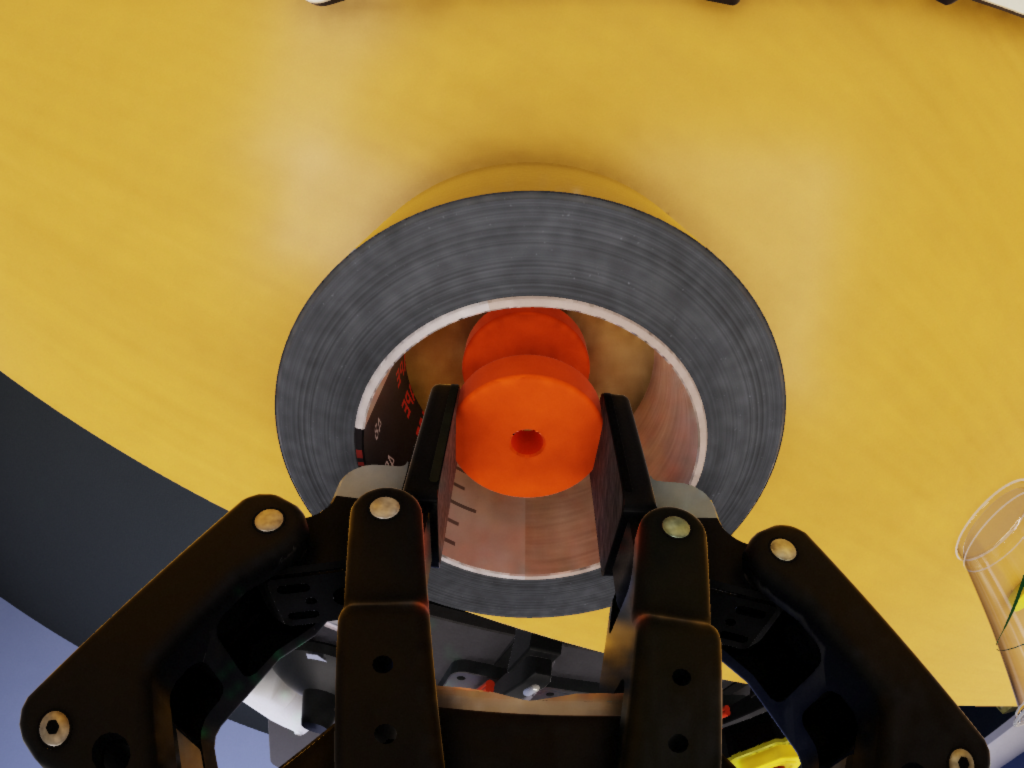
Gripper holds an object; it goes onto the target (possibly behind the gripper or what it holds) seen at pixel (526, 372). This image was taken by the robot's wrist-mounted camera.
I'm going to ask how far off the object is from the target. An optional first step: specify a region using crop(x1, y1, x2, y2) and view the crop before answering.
crop(430, 270, 700, 540)
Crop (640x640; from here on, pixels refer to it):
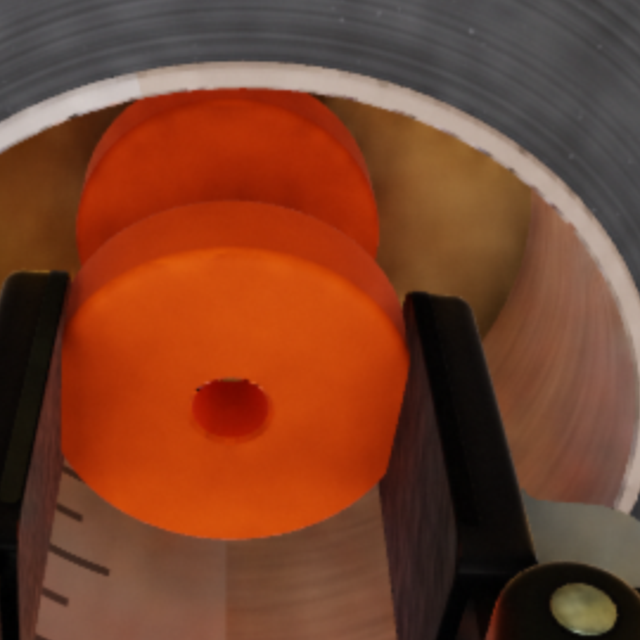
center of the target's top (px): (227, 242)
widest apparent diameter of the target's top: 304 px
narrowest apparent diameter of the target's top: 265 px
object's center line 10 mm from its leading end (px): (230, 411)
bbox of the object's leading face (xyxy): [56, 196, 406, 479]
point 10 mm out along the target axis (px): (227, 286)
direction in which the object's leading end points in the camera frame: [0.03, -0.54, 0.84]
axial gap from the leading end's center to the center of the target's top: 22.5 mm
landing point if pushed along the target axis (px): (230, 243)
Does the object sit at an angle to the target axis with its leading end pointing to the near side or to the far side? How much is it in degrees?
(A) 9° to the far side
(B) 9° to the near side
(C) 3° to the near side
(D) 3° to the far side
C
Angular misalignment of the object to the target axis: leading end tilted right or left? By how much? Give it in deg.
right, 1°
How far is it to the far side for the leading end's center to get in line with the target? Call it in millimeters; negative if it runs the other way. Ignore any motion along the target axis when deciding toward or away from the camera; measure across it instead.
-0.1
